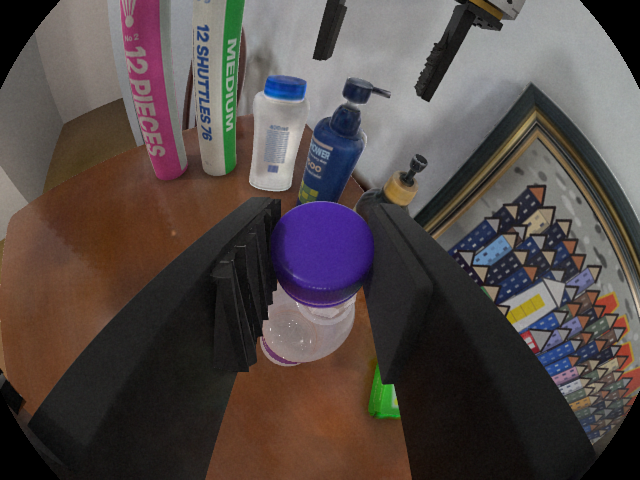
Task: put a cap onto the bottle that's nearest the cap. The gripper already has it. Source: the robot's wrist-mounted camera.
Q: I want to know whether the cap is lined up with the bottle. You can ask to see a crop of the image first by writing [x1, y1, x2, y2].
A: [200, 180, 410, 390]
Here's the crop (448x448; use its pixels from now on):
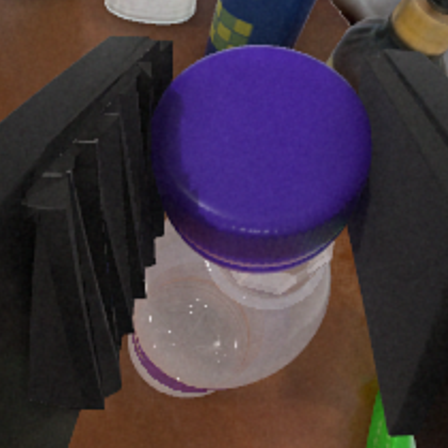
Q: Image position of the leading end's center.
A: (258, 183)
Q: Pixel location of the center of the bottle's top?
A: (283, 225)
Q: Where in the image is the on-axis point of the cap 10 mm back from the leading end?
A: (260, 151)
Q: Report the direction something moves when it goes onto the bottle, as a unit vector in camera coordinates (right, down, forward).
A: [-0.23, 0.50, 0.84]
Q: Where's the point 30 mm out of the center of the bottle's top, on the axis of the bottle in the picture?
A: (334, 161)
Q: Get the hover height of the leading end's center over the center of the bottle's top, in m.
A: 0.0274 m
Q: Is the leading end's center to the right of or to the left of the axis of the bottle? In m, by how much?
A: left, 0.0120 m
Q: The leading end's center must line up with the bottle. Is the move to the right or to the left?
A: right
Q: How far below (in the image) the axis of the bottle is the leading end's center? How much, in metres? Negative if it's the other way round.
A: 0.0039
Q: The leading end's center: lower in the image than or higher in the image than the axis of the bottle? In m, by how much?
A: lower, 0.0039 m
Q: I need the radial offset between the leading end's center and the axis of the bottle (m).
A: 0.0126 m
